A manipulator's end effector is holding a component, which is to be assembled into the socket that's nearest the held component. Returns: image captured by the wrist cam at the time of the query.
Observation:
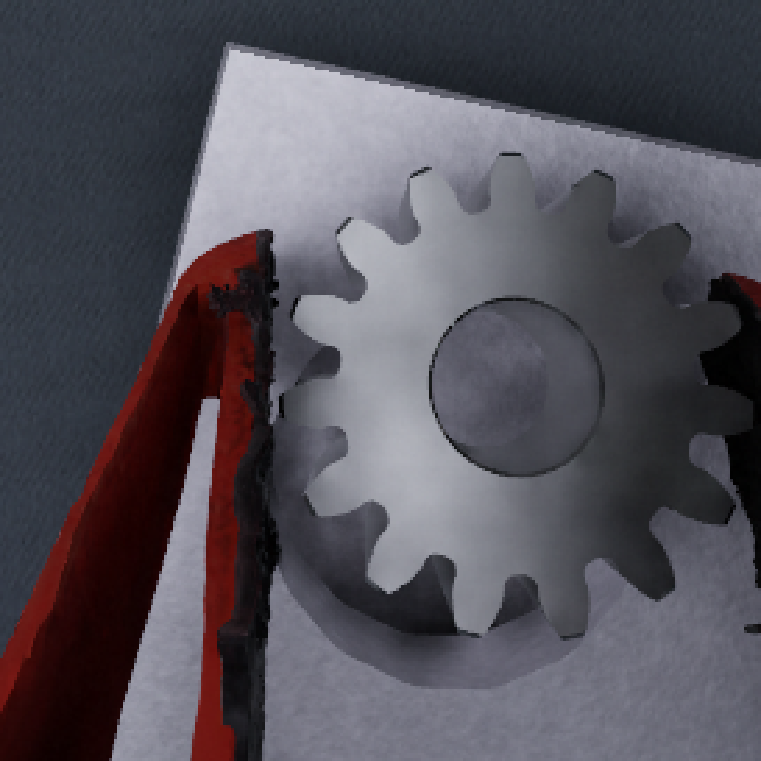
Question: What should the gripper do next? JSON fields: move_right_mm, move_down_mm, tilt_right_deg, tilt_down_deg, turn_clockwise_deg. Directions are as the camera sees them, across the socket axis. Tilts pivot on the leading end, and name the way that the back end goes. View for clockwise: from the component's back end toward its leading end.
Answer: {"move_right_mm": -2.7, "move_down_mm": 13.7, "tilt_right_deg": 0, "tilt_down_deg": 7, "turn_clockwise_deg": 0}

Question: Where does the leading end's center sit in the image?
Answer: [481, 378]

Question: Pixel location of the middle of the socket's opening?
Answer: [453, 489]

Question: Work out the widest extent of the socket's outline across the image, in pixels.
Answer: 394 px

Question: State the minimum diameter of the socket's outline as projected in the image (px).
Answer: 379 px

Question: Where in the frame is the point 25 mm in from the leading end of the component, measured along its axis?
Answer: [515, 385]

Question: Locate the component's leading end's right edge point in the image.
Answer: [669, 378]

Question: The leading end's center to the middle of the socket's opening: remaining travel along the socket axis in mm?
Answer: Can't tell exactly when looking along the axis: roughly 0 to 13 mm. A side view would help.

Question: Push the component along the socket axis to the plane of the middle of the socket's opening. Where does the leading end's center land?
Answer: [475, 371]

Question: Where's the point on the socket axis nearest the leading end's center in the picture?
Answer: [458, 501]
